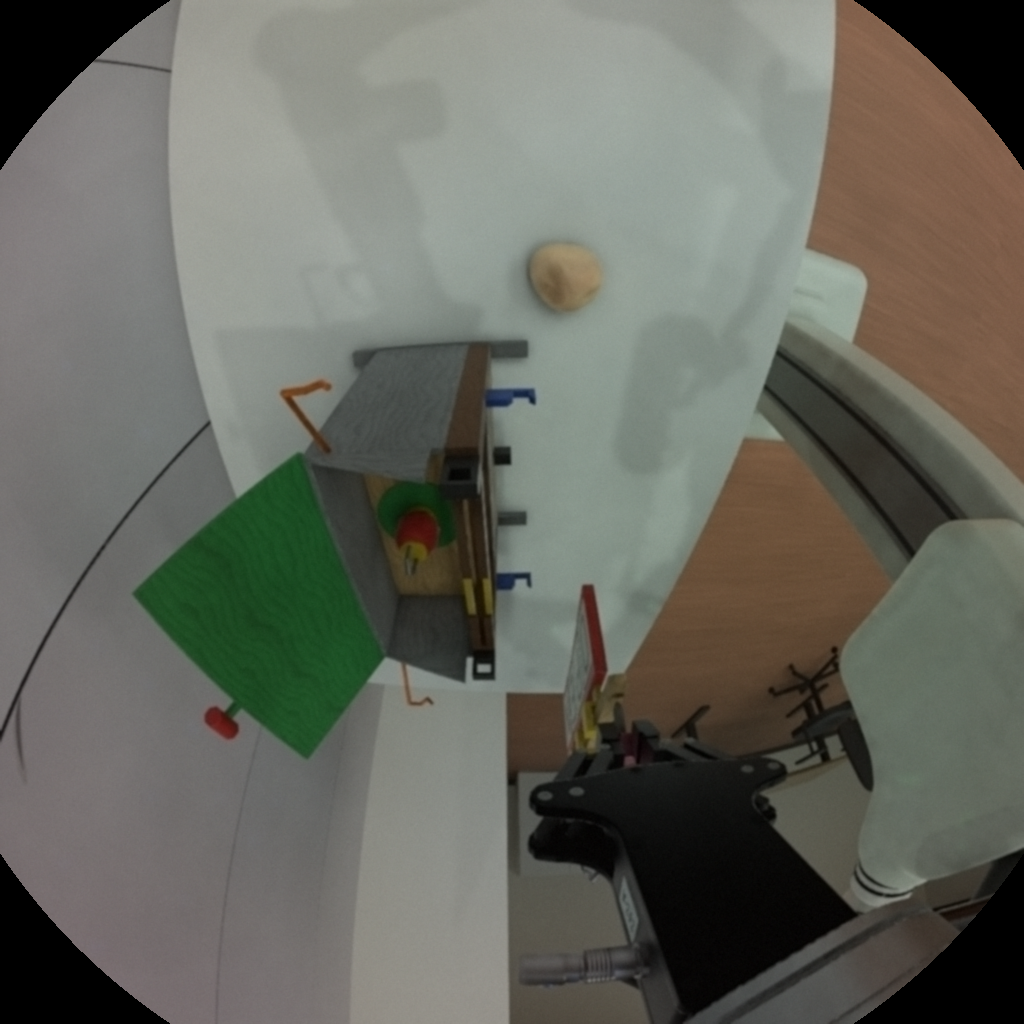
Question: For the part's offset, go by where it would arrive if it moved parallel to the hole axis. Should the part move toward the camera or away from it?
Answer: toward
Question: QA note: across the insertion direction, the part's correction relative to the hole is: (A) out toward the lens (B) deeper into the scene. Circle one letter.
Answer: A
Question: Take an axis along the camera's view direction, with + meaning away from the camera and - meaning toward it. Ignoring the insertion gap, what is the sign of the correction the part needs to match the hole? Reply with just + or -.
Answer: -
